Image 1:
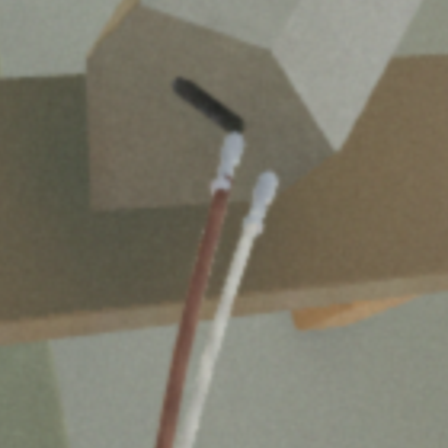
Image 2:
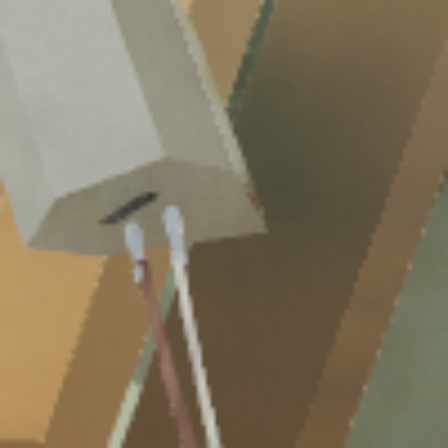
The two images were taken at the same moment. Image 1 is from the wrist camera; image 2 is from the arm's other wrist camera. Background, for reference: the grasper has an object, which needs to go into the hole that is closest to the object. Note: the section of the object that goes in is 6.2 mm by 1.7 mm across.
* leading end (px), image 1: [252, 155]
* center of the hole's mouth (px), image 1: [208, 106]
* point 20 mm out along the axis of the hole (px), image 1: [105, 280]
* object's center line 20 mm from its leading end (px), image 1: [209, 318]
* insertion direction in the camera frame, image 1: [0.42, -0.79, 0.44]
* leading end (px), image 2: [150, 216]
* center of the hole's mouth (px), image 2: [128, 209]
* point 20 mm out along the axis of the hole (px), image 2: [185, 375]
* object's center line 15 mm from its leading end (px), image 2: [177, 327]
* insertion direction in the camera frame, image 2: [-0.28, -0.89, 0.36]
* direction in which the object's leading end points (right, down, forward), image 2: [-0.13, -0.76, 0.63]
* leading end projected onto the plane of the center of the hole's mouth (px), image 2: [139, 185]
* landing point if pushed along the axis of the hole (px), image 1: [271, 123]
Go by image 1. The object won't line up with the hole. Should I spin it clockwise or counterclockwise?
Spin it 17° counterclockwise.
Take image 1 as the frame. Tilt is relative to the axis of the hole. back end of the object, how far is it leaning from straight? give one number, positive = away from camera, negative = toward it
-17°
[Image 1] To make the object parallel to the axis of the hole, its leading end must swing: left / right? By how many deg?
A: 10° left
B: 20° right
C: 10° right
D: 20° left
C
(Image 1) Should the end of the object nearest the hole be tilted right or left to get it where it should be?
right
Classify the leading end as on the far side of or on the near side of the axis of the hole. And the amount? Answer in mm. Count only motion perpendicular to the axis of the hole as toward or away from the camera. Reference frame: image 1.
near side, 2.7 mm
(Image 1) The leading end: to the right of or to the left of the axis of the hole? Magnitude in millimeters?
right, 5.5 mm
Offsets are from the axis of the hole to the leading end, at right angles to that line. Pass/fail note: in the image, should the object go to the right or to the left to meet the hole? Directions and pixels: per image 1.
To the left
